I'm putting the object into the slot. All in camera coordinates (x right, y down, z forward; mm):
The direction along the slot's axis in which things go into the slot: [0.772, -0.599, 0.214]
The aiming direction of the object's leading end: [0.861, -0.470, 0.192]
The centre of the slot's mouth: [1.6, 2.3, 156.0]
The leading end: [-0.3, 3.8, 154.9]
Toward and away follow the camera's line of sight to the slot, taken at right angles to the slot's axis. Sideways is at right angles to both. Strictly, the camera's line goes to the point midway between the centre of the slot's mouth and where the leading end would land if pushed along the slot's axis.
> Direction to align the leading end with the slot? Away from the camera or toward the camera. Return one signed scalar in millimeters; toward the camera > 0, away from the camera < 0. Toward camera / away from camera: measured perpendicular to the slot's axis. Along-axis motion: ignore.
-0.6
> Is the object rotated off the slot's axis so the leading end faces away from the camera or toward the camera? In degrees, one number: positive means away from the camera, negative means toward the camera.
-1.0
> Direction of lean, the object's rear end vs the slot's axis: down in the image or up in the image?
up
